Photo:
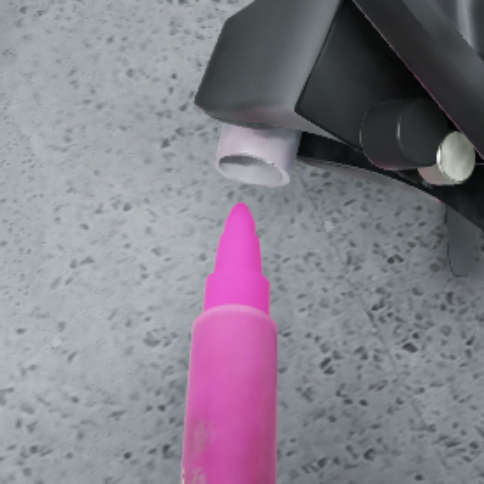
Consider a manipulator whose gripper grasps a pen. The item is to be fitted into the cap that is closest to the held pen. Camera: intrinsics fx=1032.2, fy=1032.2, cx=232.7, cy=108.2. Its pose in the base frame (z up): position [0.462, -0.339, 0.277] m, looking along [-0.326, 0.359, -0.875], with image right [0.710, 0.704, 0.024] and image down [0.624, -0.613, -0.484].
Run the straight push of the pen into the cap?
No. Swing the pen's rear end 9.9 degrees left and 12.7 degrees farther from the camera, pivoting on its leading end. Move the pen 2 mm closer to the camera. Then push it straight in.

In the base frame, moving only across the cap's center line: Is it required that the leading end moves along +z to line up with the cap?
Yes

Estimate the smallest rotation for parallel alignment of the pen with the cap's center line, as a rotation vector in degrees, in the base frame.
[10, 7, -11]

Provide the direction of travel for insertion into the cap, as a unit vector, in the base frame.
[-0.52, 0.85, 0.04]
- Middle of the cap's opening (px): [250, 170]
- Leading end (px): [240, 203]
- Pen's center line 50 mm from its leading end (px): [229, 468]
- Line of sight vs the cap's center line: 67.0 degrees
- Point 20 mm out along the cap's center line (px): [225, 269]
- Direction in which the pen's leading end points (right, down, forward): [0.04, -0.78, 0.62]
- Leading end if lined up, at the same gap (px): [243, 199]
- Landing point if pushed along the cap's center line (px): [248, 174]
